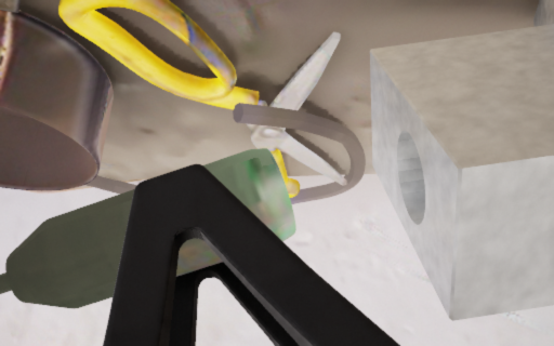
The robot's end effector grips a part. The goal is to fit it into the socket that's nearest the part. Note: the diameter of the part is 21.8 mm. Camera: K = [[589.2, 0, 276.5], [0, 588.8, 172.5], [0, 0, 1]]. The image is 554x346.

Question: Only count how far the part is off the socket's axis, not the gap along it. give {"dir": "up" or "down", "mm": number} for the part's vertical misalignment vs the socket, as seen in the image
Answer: {"dir": "up", "mm": 1.3}
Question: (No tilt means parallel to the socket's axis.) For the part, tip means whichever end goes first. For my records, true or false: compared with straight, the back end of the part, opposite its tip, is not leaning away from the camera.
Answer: True
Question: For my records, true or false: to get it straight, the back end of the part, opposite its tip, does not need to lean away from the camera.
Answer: False
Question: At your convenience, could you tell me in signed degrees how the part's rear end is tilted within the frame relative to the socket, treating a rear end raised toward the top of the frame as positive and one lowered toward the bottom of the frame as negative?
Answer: -10°
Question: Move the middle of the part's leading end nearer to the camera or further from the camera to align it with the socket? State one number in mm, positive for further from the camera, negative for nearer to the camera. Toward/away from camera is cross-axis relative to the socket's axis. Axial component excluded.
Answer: 13.6
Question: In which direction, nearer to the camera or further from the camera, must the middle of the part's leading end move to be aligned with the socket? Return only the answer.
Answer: Further
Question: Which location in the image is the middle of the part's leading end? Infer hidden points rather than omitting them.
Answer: [281, 190]
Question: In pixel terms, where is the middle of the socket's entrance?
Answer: [410, 177]
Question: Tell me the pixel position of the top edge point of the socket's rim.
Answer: [403, 130]
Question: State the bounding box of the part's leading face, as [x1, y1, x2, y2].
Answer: [266, 146, 297, 234]
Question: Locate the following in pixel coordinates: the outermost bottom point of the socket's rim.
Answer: [417, 224]
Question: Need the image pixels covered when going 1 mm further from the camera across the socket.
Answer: 1.0
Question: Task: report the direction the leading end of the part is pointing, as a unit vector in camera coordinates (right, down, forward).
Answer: [0.94, -0.31, 0.13]
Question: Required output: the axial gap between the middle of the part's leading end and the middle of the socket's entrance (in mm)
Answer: 32.7
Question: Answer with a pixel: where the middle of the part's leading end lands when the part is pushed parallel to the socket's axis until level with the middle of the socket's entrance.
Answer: [424, 169]
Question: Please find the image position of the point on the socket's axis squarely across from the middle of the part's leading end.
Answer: [280, 196]
